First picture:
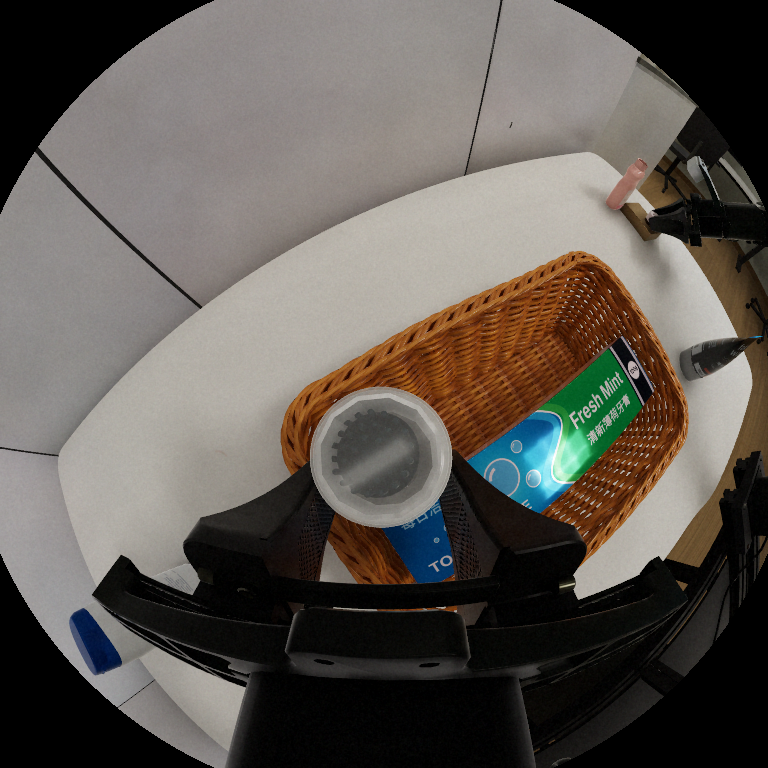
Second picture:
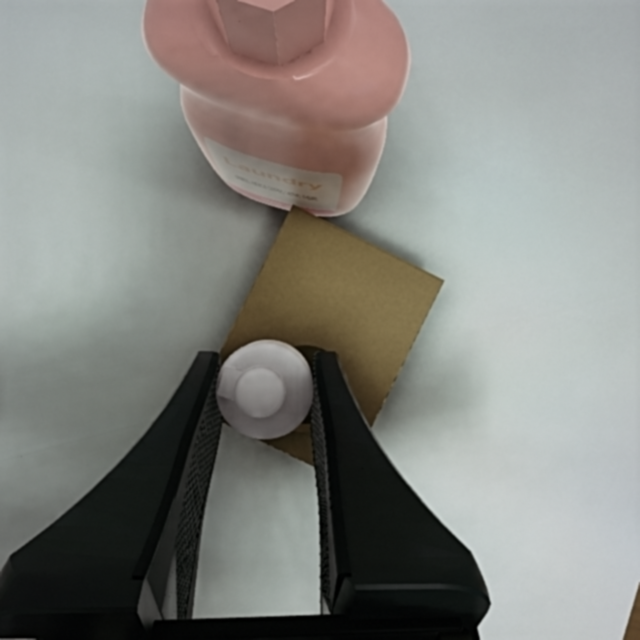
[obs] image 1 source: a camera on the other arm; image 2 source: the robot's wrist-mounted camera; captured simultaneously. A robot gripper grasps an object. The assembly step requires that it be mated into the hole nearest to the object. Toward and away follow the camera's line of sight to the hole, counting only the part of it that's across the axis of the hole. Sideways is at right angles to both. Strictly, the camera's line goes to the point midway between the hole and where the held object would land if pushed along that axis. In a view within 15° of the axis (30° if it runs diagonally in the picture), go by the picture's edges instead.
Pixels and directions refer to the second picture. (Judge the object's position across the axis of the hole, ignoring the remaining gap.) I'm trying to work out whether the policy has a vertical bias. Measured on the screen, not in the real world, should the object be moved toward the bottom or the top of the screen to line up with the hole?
Bottom
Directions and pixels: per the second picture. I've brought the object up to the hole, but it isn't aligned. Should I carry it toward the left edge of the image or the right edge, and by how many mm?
The right edge, 10 mm
